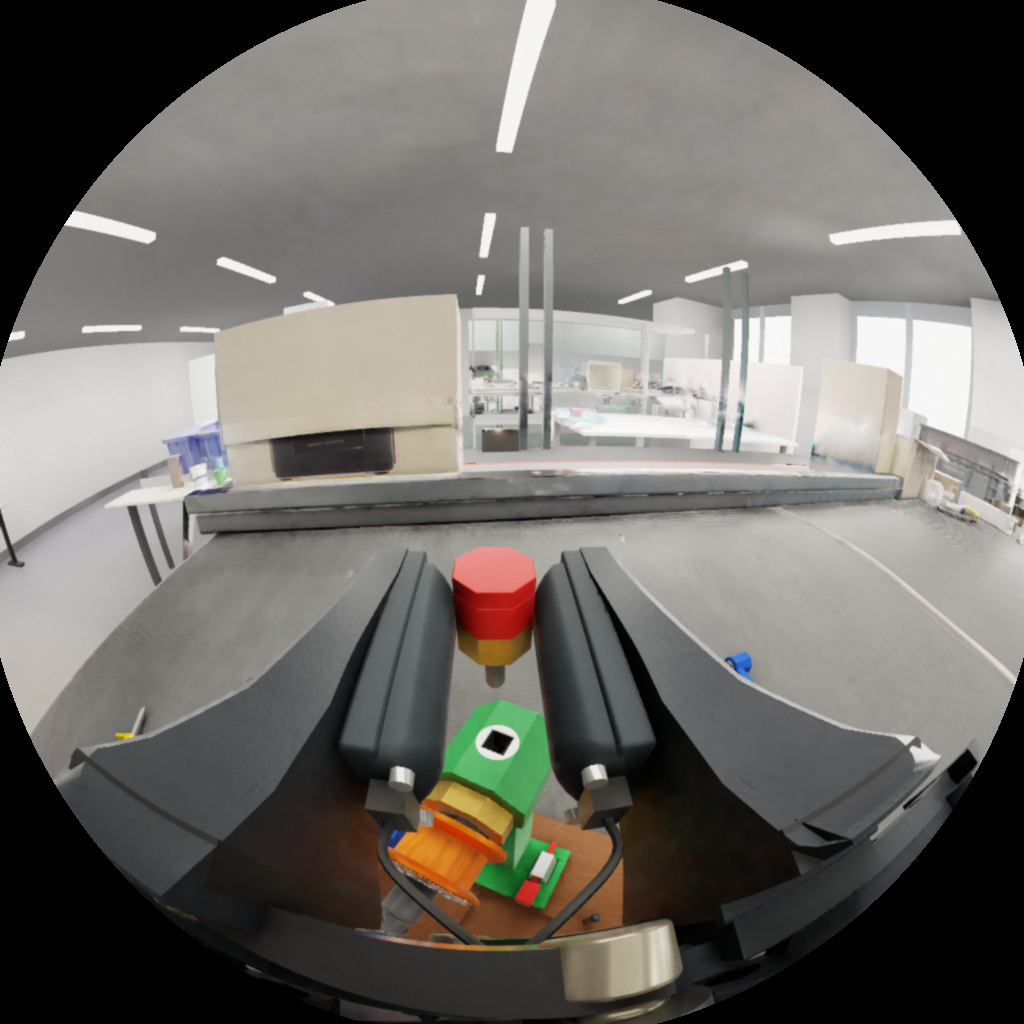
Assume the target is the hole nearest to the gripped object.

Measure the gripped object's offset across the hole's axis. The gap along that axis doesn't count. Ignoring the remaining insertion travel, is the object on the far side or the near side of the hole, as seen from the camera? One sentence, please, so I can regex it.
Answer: It is on the far side.

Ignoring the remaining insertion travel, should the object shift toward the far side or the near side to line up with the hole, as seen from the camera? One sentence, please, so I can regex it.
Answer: It should shift toward the near side.

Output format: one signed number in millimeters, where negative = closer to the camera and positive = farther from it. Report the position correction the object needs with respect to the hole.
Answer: -2.9

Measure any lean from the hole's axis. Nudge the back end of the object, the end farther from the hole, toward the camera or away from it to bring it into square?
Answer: Away from it

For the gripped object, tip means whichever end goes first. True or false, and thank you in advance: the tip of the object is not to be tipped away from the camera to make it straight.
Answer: True
